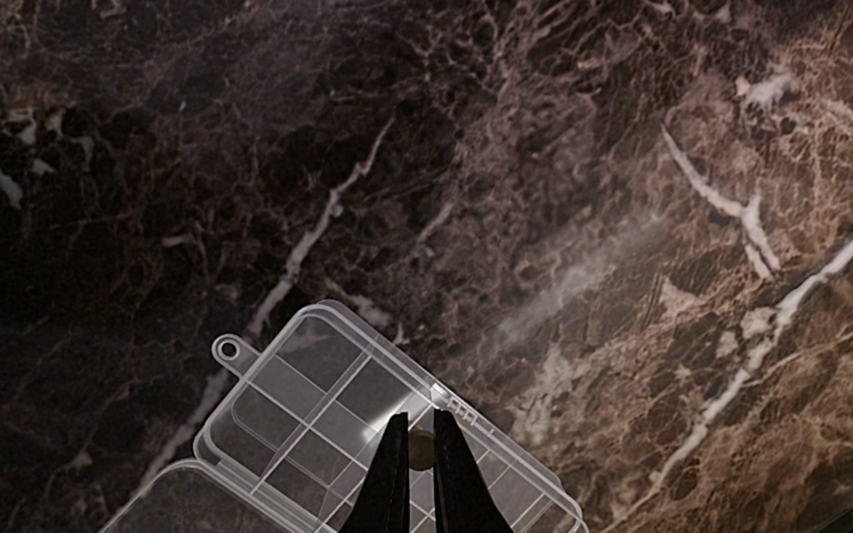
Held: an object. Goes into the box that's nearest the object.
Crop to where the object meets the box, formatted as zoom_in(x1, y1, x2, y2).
zoom_in(320, 313, 540, 533)
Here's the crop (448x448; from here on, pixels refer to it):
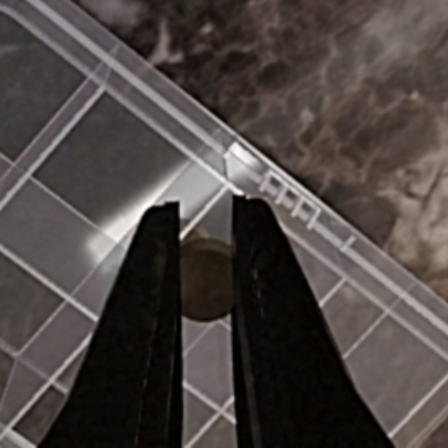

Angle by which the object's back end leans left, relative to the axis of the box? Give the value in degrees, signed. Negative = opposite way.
0

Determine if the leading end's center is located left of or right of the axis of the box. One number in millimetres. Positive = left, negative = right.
2.9

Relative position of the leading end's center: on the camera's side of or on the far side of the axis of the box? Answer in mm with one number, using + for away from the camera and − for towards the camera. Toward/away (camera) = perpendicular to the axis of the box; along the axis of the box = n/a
-6.2

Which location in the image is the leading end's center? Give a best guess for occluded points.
(205, 266)

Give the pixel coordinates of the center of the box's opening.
(224, 300)

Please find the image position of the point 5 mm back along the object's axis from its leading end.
(205, 289)

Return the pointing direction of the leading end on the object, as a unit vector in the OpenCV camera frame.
[-0.03, -0.11, 0.99]

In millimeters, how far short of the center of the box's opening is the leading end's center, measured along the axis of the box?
0.2 mm

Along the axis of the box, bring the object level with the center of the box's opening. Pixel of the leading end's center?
(205, 265)
